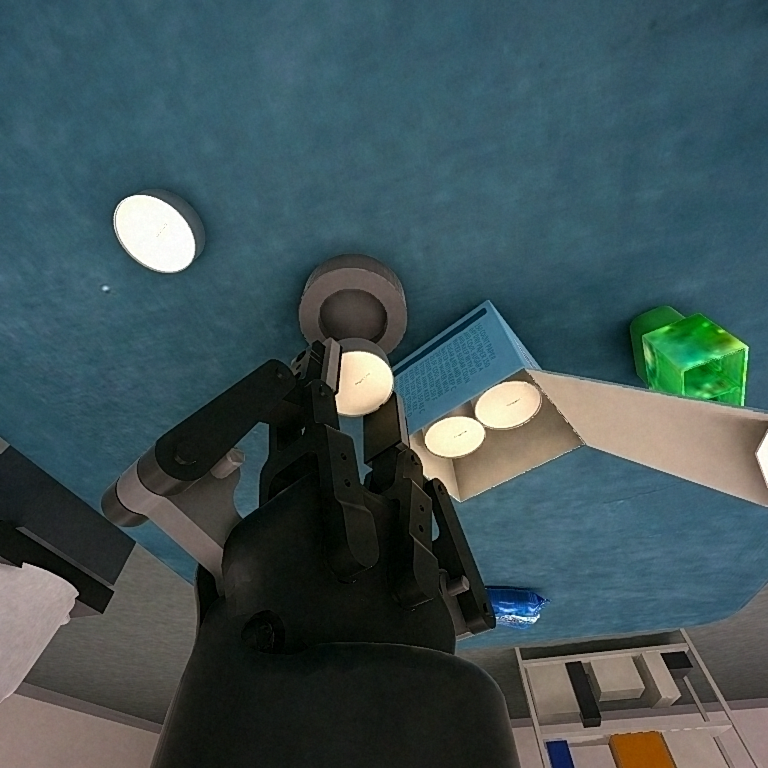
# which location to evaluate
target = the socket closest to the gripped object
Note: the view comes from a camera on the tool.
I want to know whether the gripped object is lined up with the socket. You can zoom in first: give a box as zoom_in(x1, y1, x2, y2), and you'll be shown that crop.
zoom_in(240, 280, 450, 490)
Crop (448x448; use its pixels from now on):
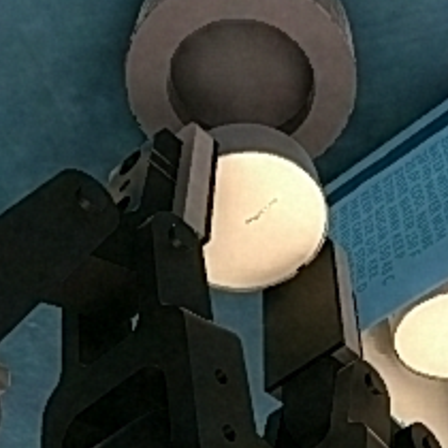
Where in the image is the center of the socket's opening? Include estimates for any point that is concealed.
(241, 88)
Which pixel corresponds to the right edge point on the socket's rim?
(314, 95)
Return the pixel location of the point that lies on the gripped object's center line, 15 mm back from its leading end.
(247, 225)
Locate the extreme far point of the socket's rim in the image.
(236, 150)
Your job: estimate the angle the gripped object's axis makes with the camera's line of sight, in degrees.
30°
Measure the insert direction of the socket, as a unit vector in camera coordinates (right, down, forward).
[-0.02, -0.62, 0.78]
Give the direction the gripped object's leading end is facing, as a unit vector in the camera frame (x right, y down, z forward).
[-0.16, -0.52, 0.84]
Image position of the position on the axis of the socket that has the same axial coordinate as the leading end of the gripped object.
(235, 154)
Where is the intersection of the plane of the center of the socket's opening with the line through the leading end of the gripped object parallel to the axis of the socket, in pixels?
(246, 124)
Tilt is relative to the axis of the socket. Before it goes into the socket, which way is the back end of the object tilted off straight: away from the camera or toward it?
The back end is tilted 8° toward the camera.
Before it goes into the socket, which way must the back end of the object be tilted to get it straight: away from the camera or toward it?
The back end must be tilted 8° away from the camera.
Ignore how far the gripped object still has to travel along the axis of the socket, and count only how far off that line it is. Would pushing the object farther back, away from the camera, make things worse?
Yes
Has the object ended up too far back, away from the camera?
Yes
